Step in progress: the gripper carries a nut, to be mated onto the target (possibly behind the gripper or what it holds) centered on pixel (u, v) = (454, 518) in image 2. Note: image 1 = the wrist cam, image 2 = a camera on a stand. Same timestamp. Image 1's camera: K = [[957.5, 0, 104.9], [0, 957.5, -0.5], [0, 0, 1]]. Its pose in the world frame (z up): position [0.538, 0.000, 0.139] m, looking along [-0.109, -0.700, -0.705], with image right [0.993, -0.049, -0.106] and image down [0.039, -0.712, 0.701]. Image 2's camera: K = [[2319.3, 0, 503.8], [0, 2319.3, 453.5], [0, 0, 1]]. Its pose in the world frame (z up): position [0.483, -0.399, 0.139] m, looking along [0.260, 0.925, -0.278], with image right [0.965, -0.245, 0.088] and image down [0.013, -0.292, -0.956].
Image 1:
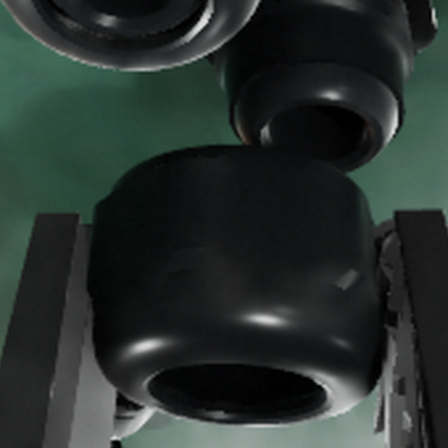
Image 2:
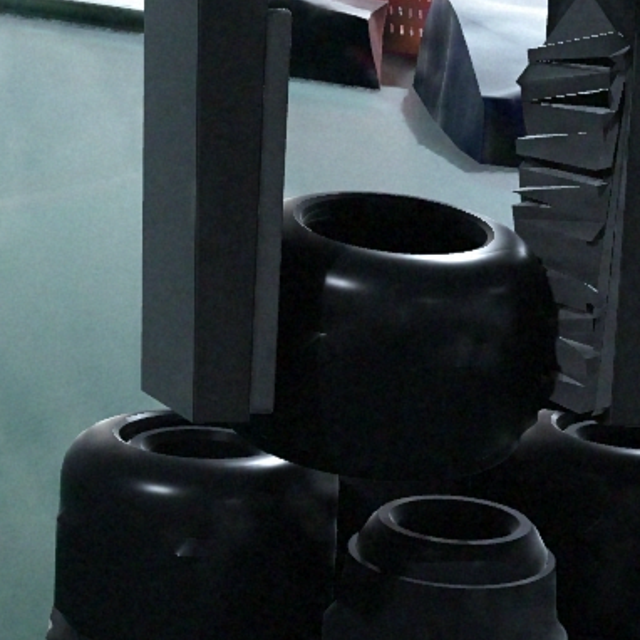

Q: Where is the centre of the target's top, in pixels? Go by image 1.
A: [316, 139]

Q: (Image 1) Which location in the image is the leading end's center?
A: [235, 209]

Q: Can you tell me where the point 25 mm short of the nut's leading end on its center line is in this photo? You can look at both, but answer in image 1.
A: [236, 384]

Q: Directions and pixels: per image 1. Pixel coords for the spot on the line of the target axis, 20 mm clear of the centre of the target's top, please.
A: [323, 254]

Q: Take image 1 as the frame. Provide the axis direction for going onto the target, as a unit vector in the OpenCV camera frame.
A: [0.11, -0.70, 0.71]

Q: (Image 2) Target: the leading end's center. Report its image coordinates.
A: [371, 422]

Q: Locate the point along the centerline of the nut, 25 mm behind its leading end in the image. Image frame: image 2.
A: [393, 234]

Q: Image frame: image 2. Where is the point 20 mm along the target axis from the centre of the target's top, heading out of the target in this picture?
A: [467, 370]

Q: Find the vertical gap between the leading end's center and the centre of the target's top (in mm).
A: 13.1 mm

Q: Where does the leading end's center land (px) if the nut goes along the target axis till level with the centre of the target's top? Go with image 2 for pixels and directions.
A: [363, 520]

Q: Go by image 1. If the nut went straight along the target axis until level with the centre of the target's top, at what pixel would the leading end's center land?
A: [236, 138]

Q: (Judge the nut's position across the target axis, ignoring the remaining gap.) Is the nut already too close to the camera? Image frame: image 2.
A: Yes

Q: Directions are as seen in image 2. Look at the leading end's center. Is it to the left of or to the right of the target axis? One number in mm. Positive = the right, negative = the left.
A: -11.7

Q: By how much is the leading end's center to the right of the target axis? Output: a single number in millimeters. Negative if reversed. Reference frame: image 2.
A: -11.7

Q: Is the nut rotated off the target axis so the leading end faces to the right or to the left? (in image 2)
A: Left

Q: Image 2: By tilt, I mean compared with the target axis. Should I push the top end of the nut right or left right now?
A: Left

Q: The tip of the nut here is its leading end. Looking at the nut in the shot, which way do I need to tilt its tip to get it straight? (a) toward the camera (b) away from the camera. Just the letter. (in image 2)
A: a

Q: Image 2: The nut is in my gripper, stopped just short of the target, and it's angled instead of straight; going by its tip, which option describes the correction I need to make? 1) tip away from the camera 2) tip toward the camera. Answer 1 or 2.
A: 2

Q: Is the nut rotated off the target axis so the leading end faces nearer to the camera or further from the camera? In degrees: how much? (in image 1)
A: Nearer, 6°

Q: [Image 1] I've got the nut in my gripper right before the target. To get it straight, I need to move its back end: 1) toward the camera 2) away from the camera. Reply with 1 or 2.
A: 1
